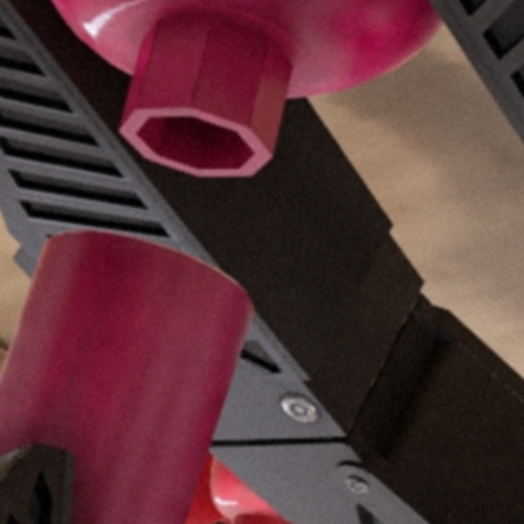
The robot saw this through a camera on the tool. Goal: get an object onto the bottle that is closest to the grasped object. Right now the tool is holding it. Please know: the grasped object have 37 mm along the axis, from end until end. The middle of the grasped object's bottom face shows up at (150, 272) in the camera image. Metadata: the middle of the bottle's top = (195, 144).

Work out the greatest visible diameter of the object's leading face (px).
221 px
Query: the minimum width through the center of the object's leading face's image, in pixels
60 px
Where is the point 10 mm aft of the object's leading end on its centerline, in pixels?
(113, 386)
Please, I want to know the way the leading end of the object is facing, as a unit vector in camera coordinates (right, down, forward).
[0.31, -0.94, 0.16]
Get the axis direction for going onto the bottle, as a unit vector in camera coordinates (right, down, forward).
[0.24, -0.94, 0.23]
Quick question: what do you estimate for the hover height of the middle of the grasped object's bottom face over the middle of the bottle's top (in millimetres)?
14.7 mm
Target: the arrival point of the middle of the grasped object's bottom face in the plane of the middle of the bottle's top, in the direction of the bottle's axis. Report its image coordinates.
(191, 111)
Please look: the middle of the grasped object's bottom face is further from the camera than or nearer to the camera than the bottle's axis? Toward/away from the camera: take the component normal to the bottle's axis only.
Nearer
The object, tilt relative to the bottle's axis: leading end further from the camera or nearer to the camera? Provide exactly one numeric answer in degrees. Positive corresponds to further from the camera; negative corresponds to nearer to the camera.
-4.1
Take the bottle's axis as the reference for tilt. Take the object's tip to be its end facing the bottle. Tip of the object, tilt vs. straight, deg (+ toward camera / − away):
4.1°
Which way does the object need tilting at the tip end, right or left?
Left
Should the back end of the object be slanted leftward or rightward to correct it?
It should be slanted rightward.
